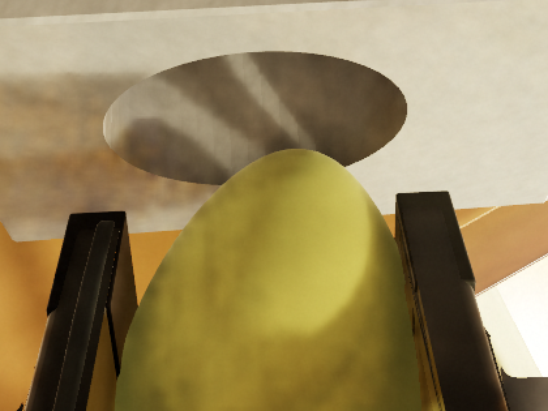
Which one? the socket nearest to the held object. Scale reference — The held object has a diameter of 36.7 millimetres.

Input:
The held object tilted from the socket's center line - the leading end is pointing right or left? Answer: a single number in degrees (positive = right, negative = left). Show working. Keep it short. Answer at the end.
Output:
Leading end at (304, 155)
30 mm back along its center line: (275, 380)
If it were straight, that would be at (324, 383)
The difference has a component of 48.5 px left
At about 8.38 px/mm, that's 48.5 / 8.38 = 5.8 mm
Its back end leans asin(5.8 / 30) = 11° that way, so its leading end points right
Final answer: 11

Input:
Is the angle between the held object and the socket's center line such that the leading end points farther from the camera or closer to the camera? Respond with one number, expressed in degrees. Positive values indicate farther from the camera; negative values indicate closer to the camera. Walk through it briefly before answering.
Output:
If it were straight, the held object would be seen about 66° from end-on
It's seen about 63° from end-on
Its back end leans 66 - 63 = 3° closer to the camera, so its leading end points farther from the camera
Final answer: 3

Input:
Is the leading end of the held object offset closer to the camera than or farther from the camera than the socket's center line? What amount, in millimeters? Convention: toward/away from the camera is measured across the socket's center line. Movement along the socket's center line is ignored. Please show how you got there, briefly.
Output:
Leading end at (304, 155), socket at (257, 126)
Gap along the axis ≈ 0.5 mm
Pushed straight in, it lands at (304, 152)
Its miss has a component of 29.1 px farther from the camera
Scale that way ≈ 3.2 px/mm
Offset = 29.1 / 3.2 = 9.1 mm
Final answer: 9.1 mm farther

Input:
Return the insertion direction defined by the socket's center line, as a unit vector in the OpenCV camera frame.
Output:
[-0.10, -0.86, 0.50]

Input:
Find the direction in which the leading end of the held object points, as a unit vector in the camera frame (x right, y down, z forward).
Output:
[0.09, -0.82, 0.56]

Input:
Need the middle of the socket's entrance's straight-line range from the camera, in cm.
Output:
12.9 cm
